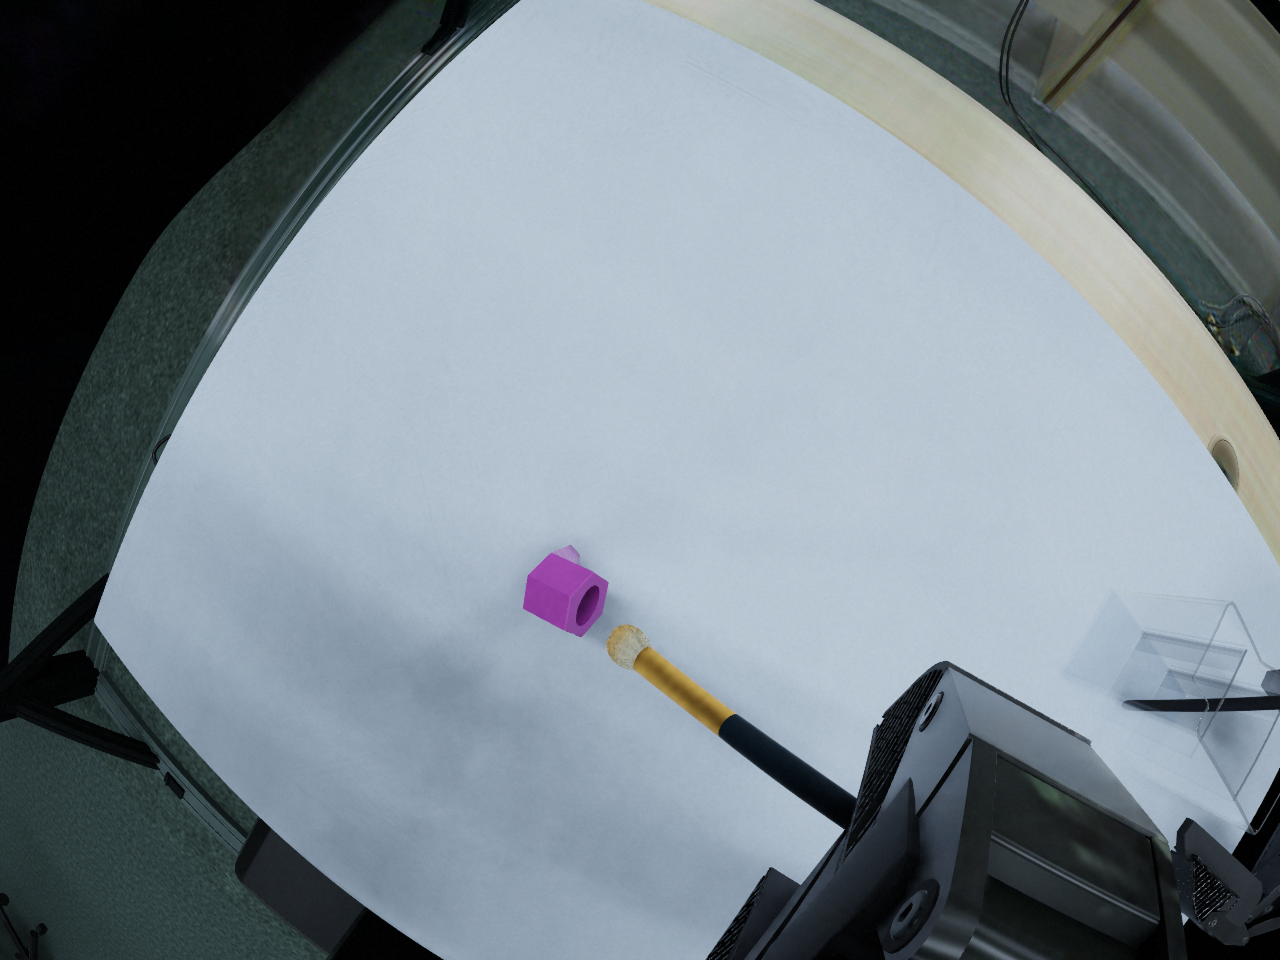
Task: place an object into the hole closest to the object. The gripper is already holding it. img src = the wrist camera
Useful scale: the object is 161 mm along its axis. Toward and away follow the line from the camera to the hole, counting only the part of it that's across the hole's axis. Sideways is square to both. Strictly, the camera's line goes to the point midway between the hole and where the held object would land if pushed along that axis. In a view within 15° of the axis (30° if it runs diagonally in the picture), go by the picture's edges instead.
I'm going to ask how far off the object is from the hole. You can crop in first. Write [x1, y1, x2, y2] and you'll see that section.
[470, 450, 730, 710]
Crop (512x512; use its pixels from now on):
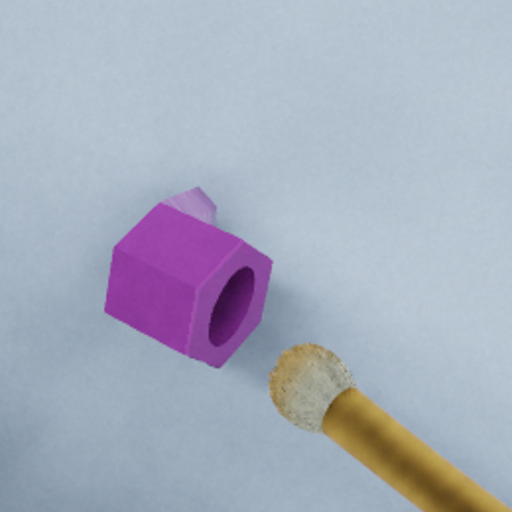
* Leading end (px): (283, 362)
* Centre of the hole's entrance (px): (232, 306)
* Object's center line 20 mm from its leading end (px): (360, 425)
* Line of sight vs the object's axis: 46°
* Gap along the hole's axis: 13.0 mm
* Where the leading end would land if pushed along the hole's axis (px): (218, 330)
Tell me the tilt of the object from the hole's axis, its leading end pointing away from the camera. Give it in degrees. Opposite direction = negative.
+20
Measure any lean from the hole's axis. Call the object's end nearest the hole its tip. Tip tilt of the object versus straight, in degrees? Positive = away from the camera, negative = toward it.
+20°
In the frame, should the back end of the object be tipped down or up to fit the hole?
up
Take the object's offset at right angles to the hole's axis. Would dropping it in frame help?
No
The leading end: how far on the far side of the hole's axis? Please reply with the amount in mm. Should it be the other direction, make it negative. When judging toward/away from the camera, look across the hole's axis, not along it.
-0.7
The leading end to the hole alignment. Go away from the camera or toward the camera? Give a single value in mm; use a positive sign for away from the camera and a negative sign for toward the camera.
+0.7
